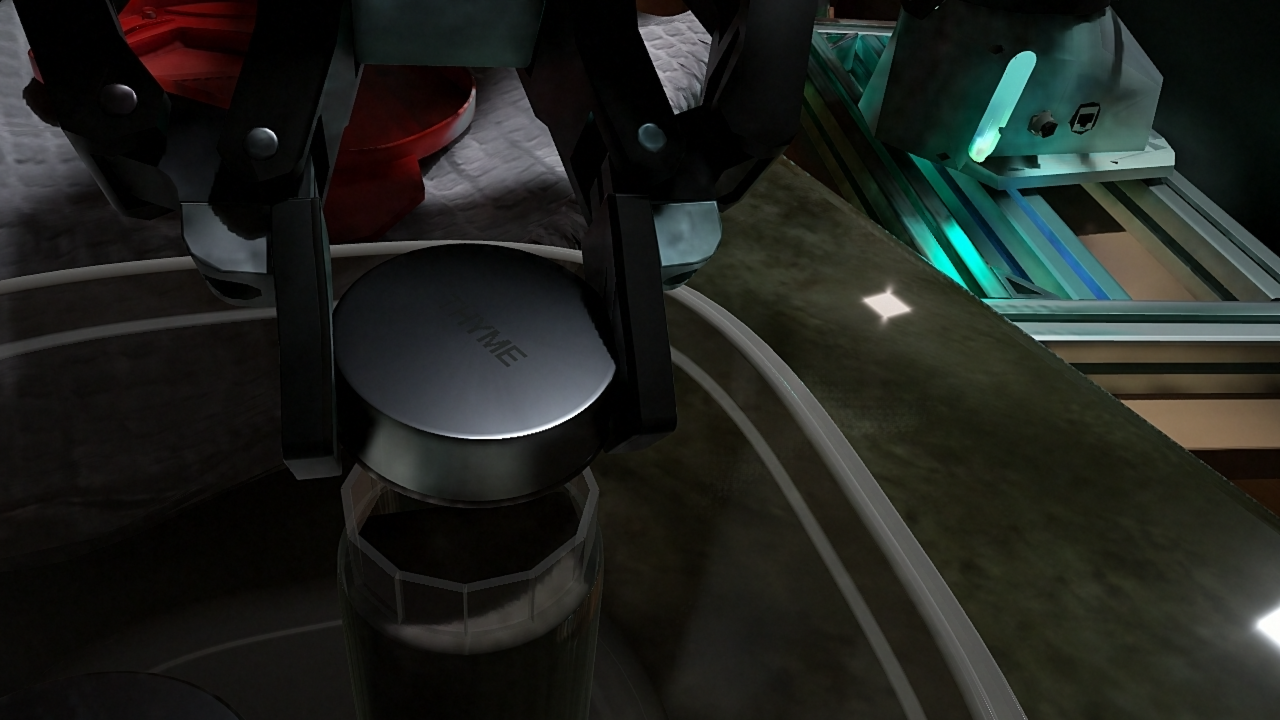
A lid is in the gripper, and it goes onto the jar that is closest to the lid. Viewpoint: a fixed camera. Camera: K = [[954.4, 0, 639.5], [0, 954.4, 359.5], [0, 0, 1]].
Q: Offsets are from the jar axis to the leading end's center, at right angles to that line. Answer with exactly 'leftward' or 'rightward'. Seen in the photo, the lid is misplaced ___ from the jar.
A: rightward

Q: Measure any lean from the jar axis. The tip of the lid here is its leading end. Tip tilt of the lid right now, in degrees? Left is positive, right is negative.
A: +3.0°

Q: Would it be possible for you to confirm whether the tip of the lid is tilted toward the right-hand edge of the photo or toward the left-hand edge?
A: It is tilted toward the left-hand edge.

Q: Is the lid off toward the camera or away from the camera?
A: away from the camera

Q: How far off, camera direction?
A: 16.3 mm too far from the camera.

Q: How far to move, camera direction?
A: 16.3 mm toward the camera.

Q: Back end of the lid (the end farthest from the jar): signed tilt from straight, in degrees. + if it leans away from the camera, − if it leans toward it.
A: -6.6°

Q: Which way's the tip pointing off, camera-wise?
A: Away from the camera.

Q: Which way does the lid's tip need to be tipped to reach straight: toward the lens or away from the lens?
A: Toward the lens, by 6.6°.
